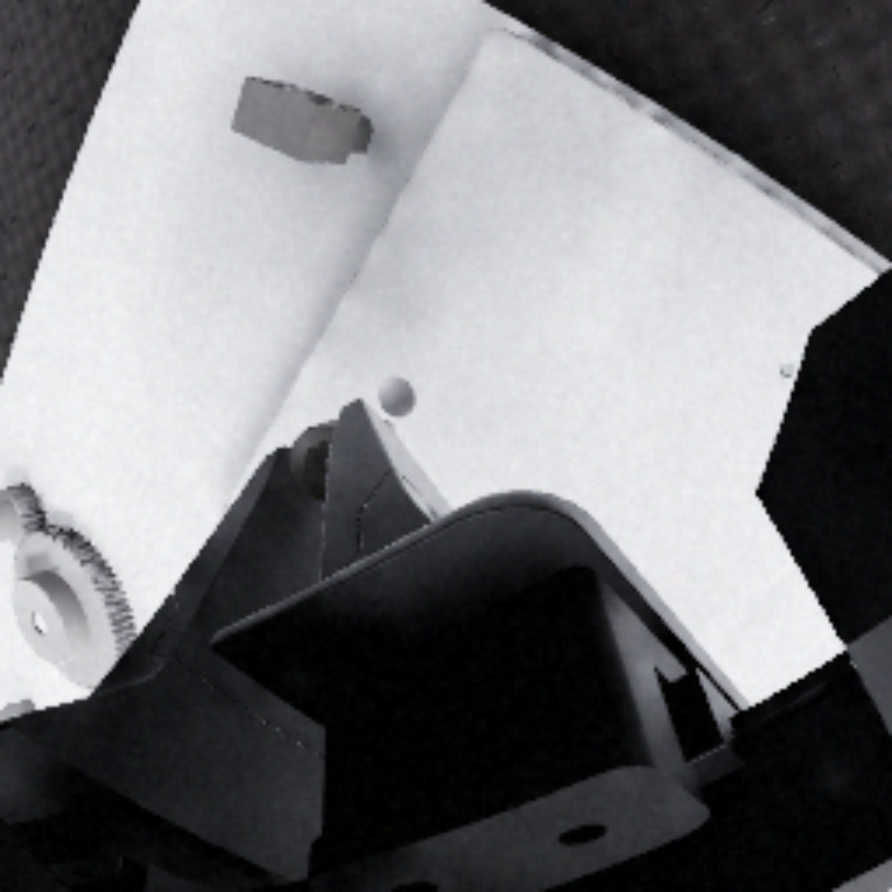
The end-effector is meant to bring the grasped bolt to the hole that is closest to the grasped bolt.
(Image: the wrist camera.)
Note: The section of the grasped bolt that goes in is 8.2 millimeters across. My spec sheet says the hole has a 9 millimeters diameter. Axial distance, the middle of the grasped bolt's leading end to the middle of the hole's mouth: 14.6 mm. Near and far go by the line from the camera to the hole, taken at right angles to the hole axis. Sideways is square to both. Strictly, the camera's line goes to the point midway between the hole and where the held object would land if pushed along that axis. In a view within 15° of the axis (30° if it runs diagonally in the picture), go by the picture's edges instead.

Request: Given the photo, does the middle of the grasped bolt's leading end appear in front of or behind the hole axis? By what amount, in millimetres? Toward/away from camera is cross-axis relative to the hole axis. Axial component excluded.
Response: in front, 2 mm
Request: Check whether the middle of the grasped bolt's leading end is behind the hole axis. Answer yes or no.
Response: no
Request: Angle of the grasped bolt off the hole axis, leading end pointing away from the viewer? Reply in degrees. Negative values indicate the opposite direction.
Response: 16
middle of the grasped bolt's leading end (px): [378, 438]
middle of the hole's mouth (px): [396, 396]
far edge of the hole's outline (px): [379, 404]
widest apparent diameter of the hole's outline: 43 px
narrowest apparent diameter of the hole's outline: 36 px
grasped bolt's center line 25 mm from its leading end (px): [331, 460]
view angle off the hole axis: 34 degrees
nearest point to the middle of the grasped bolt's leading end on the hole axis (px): [357, 412]
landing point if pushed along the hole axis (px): [416, 420]
